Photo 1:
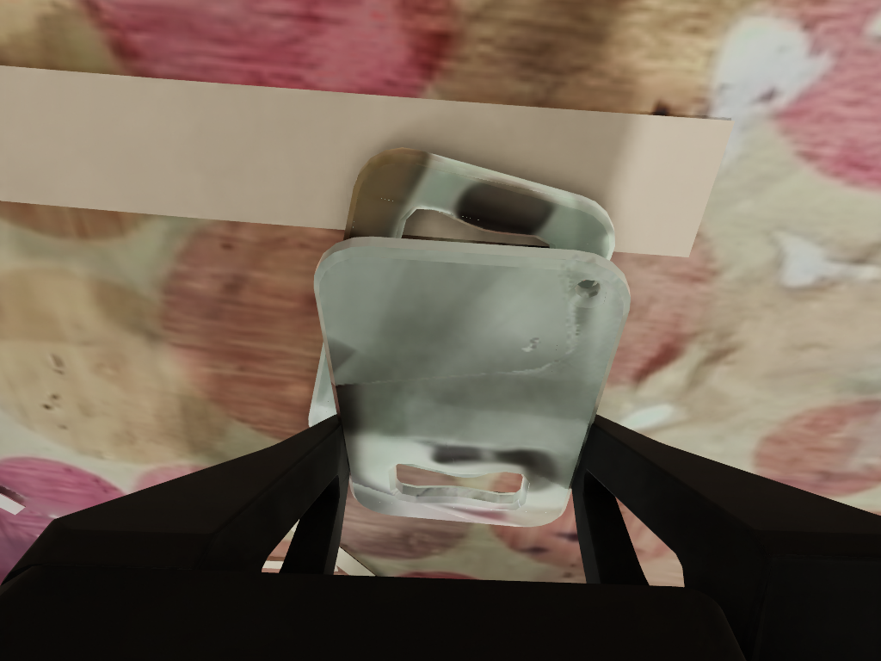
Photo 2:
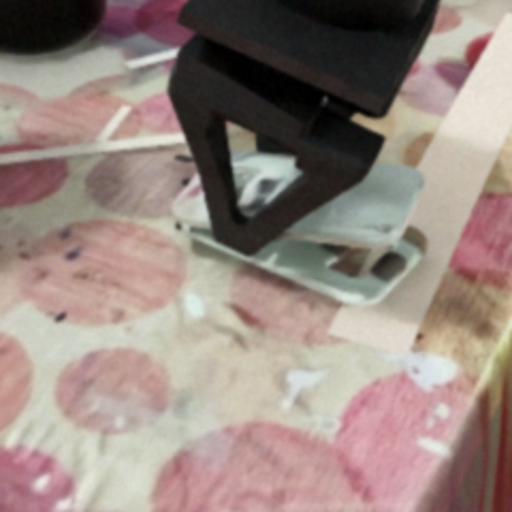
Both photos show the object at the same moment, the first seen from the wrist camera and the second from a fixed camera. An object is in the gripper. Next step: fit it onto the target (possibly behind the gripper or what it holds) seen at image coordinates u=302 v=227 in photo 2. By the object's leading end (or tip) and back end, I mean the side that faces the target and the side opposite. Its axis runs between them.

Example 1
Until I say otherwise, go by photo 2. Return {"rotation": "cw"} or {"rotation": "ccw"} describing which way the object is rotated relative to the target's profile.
{"rotation": "ccw"}
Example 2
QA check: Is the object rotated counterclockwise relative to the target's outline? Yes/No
Yes
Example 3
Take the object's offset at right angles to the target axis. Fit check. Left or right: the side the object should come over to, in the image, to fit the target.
Right
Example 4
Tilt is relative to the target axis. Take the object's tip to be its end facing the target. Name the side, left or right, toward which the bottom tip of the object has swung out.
right
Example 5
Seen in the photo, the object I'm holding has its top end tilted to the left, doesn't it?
Yes
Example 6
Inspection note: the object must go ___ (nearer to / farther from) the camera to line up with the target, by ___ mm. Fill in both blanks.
Farther from, 5.3 mm
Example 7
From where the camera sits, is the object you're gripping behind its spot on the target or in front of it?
In front
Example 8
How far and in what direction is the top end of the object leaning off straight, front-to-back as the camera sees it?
3° away from the camera
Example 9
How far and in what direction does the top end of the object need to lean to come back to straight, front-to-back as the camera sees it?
3° toward the camera
